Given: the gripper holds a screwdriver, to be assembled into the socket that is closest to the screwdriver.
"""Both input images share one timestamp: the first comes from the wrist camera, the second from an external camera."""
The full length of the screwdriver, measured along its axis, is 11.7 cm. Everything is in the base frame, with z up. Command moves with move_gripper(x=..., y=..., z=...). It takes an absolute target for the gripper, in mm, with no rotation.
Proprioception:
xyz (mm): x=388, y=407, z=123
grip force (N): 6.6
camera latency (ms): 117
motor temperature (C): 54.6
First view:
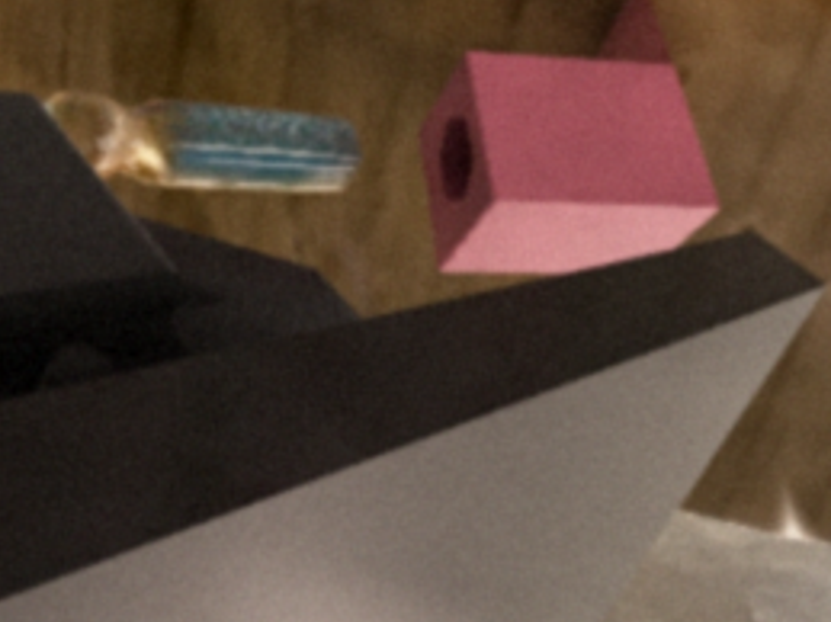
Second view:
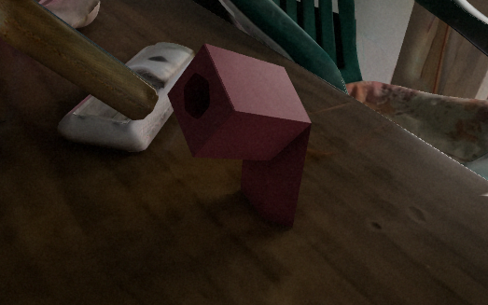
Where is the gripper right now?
x=388, y=407, z=123
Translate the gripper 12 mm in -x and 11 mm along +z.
move_gripper(x=376, y=407, z=134)
